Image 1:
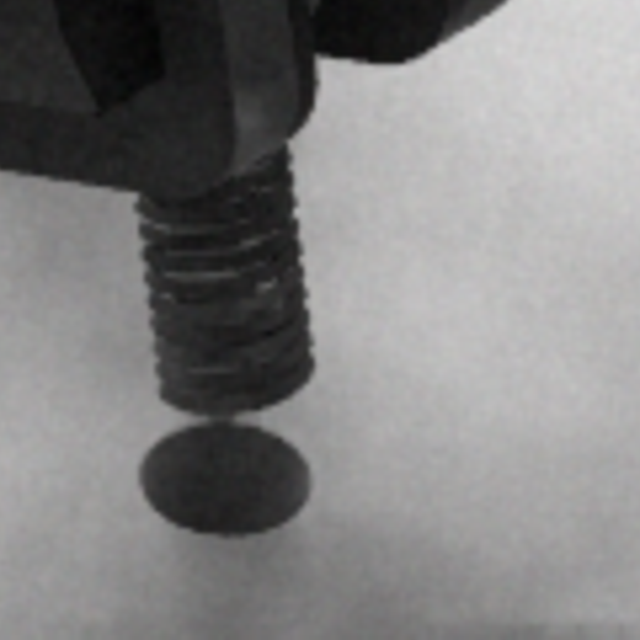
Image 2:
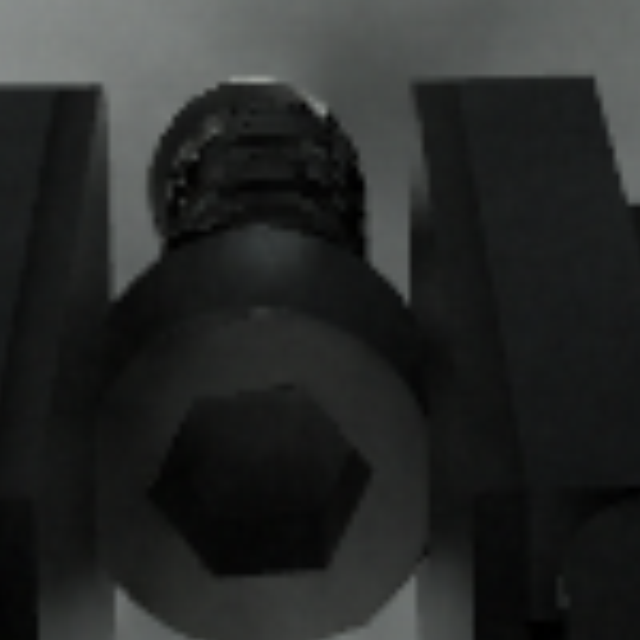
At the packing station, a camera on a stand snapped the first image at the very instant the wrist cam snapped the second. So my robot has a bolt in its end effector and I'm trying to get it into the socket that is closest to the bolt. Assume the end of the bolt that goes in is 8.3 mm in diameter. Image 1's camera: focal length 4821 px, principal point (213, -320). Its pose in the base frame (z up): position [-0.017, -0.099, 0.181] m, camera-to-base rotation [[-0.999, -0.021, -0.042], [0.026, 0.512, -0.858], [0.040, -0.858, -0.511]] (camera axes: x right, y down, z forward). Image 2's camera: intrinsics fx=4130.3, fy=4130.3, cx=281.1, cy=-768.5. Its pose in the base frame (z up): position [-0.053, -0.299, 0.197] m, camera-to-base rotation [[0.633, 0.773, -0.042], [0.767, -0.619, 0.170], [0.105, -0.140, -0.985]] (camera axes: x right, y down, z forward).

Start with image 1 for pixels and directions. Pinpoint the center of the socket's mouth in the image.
(226, 477)
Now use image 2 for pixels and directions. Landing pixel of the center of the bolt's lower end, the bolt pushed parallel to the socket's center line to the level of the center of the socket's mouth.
(251, 177)
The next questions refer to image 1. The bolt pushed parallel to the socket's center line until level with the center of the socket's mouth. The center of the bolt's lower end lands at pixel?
(232, 479)
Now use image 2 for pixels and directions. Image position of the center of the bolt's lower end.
(267, 190)
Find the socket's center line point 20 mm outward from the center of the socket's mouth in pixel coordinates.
(304, 231)
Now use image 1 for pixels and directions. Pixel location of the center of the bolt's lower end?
(237, 382)
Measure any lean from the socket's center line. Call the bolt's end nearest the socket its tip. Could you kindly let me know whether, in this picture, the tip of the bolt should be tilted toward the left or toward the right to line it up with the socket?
The tip should be tilted toward the left.
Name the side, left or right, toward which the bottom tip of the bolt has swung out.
right
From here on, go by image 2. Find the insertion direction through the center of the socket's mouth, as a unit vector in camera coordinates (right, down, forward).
[-0.11, 0.14, 0.98]
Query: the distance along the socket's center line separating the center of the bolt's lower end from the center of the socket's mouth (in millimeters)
6.5
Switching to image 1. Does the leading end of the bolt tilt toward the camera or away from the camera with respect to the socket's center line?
toward
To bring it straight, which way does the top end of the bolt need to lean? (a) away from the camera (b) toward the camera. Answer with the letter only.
b
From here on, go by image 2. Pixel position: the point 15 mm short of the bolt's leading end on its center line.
(262, 333)
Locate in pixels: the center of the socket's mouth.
(253, 185)
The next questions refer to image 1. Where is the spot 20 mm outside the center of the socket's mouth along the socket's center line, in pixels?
(242, 171)
